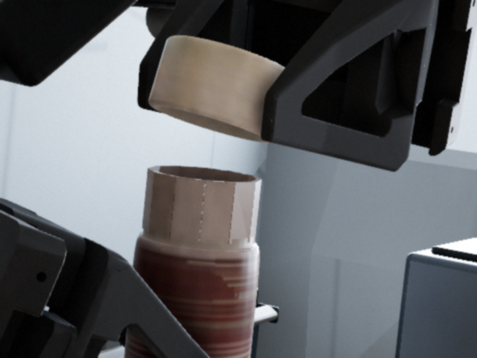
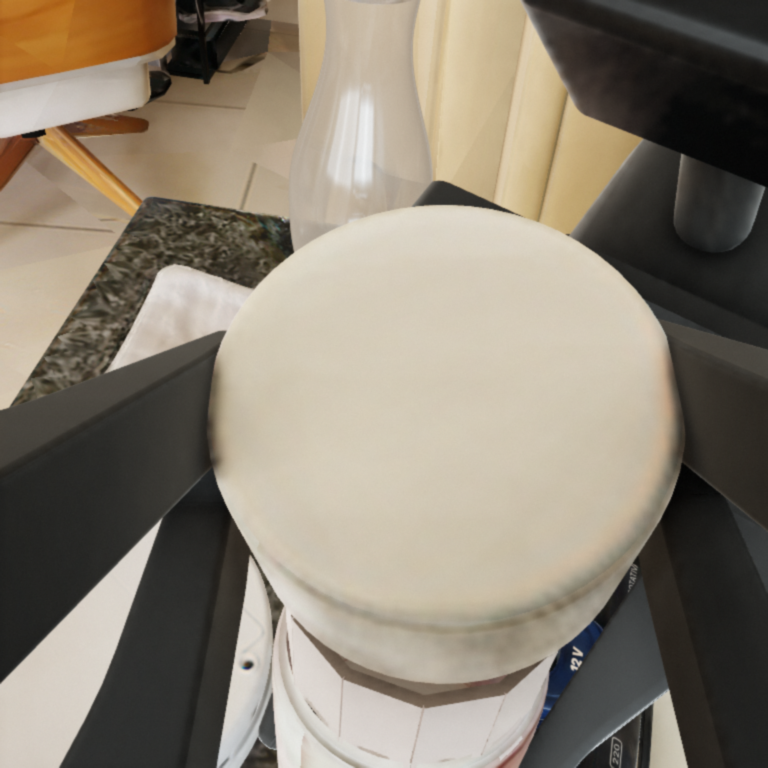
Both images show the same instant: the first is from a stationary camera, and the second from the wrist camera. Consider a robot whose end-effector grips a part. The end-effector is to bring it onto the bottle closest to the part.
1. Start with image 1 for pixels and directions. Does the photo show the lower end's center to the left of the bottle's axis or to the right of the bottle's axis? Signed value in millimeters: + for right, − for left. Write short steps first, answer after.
Lower end at [210, 124], bottle at [204, 173]
Gap along the axis ≈ 14.7 mm
Pushed straight on, it lands at [205, 173]
Its miss has a component of 1.2 px right
Scale that way ≈ 3.32 px/mm
Offset = 1.2 / 3.32 = 0.4 mm
Answer: 0.4
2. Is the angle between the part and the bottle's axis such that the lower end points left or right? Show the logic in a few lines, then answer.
Lower end at [210, 124]
20 mm back along its center line: [229, 61]
If it were straight, that would be at [216, 58]
The difference has a component of 13.4 px right
At about 3.34 px/mm, that's 13.4 / 3.34 = 4.0 mm
Its tail end leans asin(4.0 / 20) = 12° that way, so its lower end points left
Answer: Left
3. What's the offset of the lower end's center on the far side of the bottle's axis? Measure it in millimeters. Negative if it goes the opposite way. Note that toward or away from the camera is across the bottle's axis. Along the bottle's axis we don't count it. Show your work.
Image 1: lower end at [210, 124], bottle at [204, 173]
Image 2: lower end at [440, 487], bottle at [429, 561]
Let g be the gap along the axis, d the offset away from image 1's camera, and s the offset to the right in image 1
s ≈ 0.4 mm
In image 1 it looks 14.6 mm out along the axis: 0.99 g + 0.11 d = 14.6
In image 2 it looks 7.7 mm out along the axis: 0.53 g - 0.68 d - 0.51 s = 7.7
Solving: g = 14.8 mm, d = -0.1 mm
Answer: -0.1
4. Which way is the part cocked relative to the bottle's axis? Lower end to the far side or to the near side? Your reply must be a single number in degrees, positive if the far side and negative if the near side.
-9
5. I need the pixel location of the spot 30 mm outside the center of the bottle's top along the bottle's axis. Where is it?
[214, 73]
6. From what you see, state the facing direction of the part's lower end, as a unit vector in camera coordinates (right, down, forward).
[-0.29, 0.96, -0.05]
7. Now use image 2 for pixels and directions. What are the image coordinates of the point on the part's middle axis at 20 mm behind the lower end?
[442, 395]
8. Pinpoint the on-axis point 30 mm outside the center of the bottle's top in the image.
[464, 389]
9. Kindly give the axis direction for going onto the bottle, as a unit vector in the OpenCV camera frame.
[-0.07, 0.68, 0.73]
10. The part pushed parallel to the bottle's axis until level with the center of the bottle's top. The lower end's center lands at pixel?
[426, 561]
